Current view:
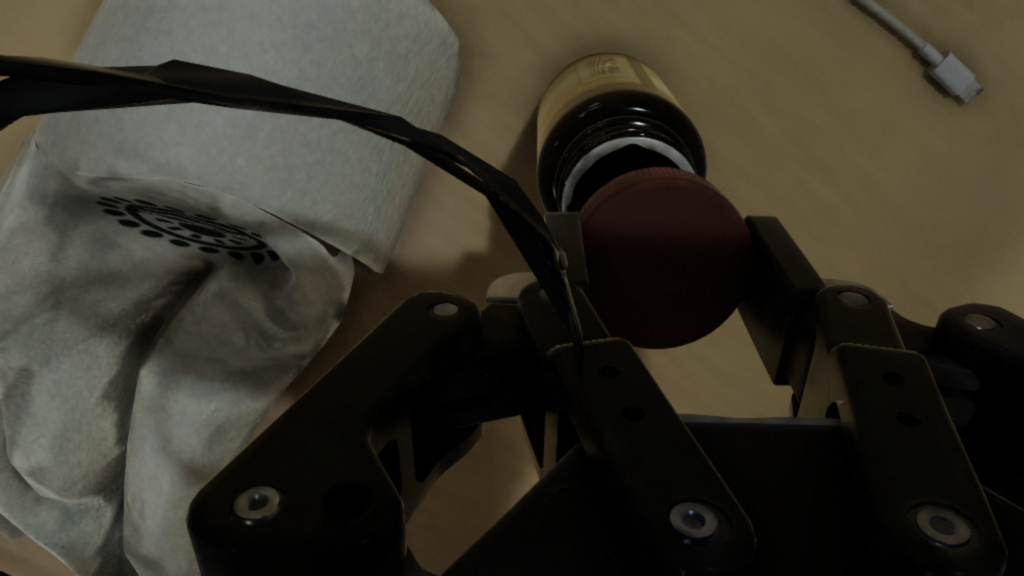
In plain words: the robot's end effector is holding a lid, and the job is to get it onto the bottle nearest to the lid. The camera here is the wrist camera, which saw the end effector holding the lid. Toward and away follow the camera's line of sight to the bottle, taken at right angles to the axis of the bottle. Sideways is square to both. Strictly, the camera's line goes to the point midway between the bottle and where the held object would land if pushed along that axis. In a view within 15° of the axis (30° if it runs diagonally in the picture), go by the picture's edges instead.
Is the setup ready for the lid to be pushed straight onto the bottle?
No. Swing the lid's back end 3° to the left and 6° away from the viewer, pivoting on its leading end. Shift the lid 1.7 mm to the left and 6.8 mm toward the viewer. Then push it straight on.
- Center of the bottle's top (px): (630, 205)
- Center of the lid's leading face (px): (654, 253)
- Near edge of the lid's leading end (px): (627, 172)
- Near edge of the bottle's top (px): (609, 141)
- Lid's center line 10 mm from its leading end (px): (661, 267)
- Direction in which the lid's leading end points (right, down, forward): [0.02, -0.36, 0.93]
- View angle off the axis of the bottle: 22°
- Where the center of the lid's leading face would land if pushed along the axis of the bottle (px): (645, 226)
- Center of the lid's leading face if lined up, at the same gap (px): (638, 230)
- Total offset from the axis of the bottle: 7.0 mm
